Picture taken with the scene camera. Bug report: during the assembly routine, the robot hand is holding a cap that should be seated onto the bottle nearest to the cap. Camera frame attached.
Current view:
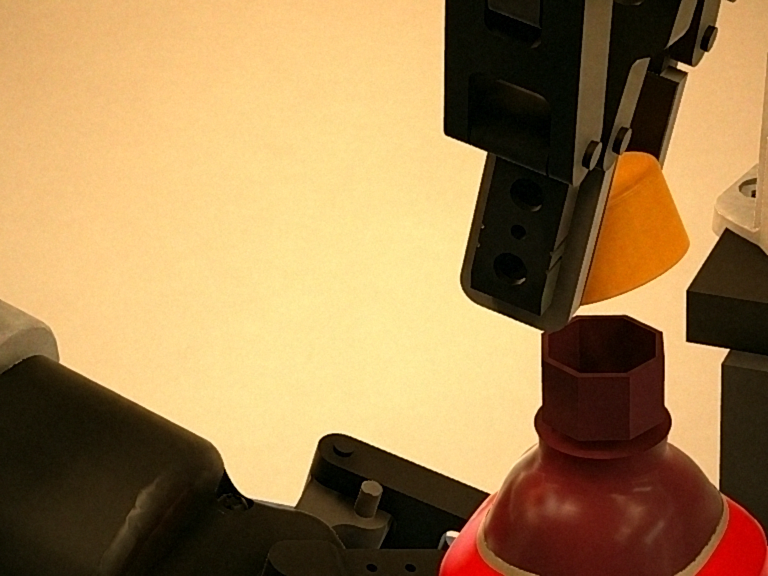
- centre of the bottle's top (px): (602, 345)
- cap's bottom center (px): (613, 270)
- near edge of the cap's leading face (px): (609, 300)
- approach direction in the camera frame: [0.04, 0.87, 0.49]
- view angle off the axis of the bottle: 60 degrees
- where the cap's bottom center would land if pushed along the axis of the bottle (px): (614, 348)
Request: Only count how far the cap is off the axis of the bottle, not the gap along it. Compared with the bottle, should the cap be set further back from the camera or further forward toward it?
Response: Further back
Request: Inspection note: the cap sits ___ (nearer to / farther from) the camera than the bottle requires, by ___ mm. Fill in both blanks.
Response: Nearer to, 1 mm
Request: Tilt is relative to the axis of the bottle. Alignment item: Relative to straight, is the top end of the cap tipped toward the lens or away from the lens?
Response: The top end is tipped 9° away from the lens.
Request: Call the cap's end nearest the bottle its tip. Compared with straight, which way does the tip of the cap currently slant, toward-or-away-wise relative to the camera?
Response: Toward the camera
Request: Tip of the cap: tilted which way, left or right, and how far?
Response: 20° to the right
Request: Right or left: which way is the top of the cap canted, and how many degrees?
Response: Left, 20 degrees
